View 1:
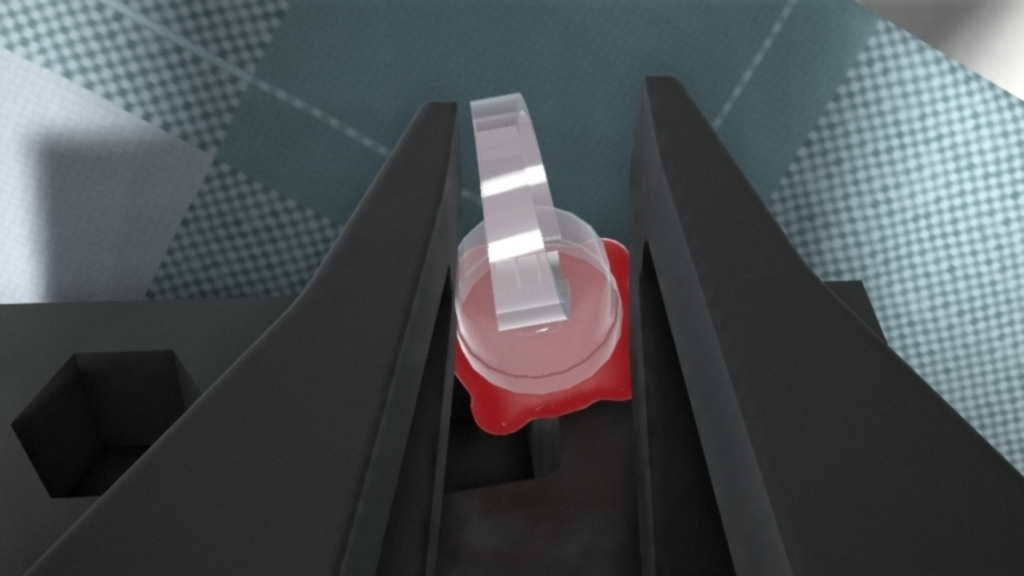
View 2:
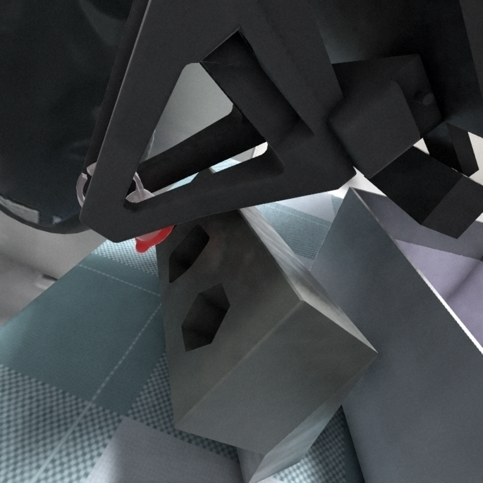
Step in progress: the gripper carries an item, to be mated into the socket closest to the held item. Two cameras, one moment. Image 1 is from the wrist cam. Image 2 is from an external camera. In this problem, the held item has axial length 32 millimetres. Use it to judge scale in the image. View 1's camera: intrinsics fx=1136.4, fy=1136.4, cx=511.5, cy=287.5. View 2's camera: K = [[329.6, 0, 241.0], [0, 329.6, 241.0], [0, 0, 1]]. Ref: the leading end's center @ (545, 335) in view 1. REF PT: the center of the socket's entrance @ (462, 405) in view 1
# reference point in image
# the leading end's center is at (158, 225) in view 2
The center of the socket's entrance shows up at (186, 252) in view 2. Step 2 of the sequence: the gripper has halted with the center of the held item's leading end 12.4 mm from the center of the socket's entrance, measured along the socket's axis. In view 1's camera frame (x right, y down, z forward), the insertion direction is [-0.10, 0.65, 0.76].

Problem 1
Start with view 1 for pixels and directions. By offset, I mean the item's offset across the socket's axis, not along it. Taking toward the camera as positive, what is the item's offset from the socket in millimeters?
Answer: -1.6 mm

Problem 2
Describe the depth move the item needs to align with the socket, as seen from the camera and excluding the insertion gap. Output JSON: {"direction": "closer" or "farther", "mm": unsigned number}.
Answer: {"direction": "closer", "mm": 1.6}

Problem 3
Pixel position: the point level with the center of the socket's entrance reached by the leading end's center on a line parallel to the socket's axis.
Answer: (532, 403)

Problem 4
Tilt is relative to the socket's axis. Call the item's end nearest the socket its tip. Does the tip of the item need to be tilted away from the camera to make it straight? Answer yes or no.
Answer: no

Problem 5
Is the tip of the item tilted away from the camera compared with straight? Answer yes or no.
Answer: yes

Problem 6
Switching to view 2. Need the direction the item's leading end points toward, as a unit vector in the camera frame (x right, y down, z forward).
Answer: [0.53, 0.47, 0.71]

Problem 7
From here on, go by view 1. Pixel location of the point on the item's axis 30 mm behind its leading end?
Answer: (504, 154)

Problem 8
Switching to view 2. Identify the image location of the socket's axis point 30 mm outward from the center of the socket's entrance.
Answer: (115, 206)

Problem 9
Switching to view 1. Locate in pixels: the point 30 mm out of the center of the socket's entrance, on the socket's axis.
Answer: (483, 218)

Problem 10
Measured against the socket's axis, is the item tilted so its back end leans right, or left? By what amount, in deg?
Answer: Left, 12°

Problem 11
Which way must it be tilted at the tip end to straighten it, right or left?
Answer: left

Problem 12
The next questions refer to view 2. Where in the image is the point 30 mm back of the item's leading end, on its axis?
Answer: (90, 176)

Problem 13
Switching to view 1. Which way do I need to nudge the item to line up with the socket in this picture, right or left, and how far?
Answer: Left, 7.7 mm

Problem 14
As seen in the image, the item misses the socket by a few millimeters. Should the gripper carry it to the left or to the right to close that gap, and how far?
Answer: To the left, 7.7 mm

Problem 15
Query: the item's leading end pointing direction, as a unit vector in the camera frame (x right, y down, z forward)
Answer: [0.14, 0.53, 0.84]

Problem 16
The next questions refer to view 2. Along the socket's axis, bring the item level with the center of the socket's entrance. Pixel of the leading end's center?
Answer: (184, 242)

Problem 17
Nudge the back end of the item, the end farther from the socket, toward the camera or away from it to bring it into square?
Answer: Away from it
